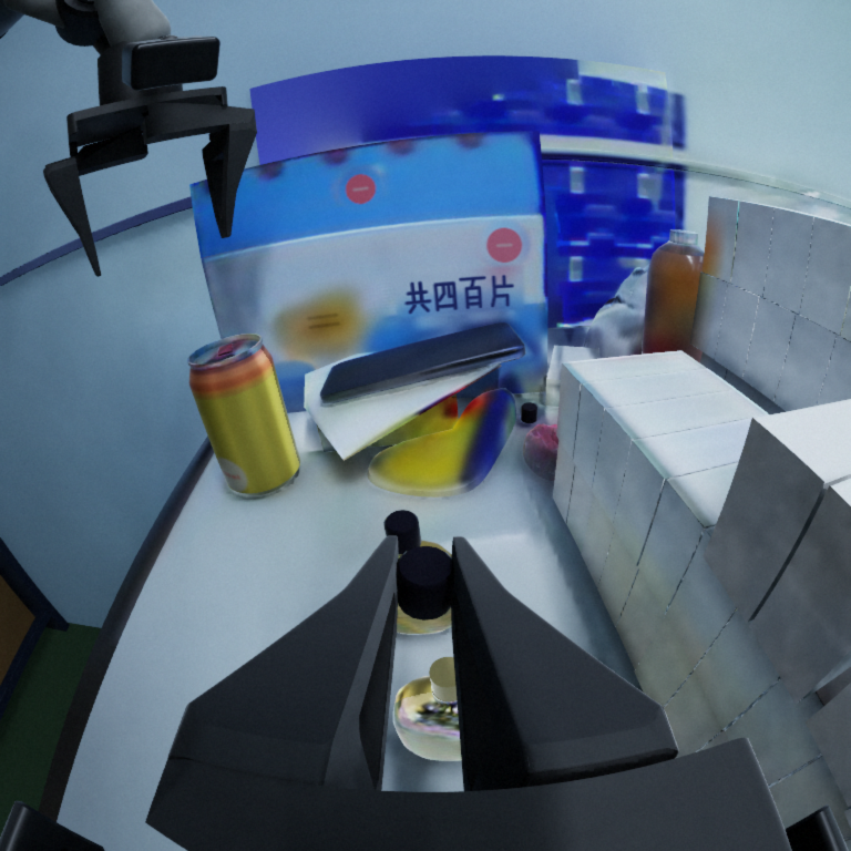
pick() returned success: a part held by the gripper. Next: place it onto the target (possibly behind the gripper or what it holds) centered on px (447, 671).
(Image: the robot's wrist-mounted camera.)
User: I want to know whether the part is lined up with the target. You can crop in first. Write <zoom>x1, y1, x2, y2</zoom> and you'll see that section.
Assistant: <zoom>340, 520, 540, 720</zoom>
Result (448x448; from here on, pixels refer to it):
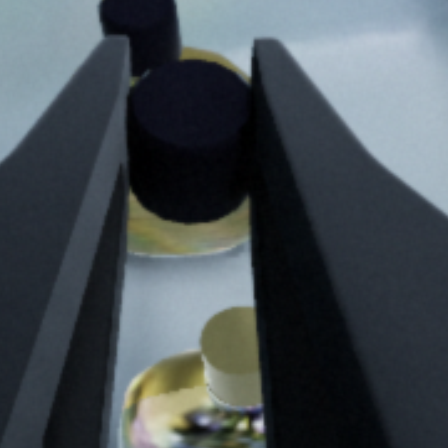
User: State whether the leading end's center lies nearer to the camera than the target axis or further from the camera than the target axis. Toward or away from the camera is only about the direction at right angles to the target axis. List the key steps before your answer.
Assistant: Leading end at x=191, y=176, target at x=240, y=339
Gap along the axis ≈ 33.2 mm
Pushed straight on, it lands at x=214, y=307
Its miss has a component of 36.4 px further from the camera
Scale that way ≈ 5.88 px/mm
Offset = 36.4 / 5.88 = 6.2 mm
So: further
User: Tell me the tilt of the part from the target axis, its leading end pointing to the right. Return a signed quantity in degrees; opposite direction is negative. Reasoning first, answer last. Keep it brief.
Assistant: Leading end at x=191, y=176
10 mm back along its center line: x=191, y=123
If it were straight, that would be at x=182, y=124
The difference has a component of 9.8 px to the right
At about 8.89 px/mm, that's 9.8 / 8.89 = 1.1 mm
Its back end leans asin(1.1 / 10) = 6° that way, so its leading end points to the left
So: -6
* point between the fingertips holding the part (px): x=190, y=76
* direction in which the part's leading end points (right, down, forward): [-0.01, 0.86, 0.51]
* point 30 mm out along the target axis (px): x=224, y=228
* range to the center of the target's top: 14.6 cm
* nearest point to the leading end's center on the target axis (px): x=222, y=213
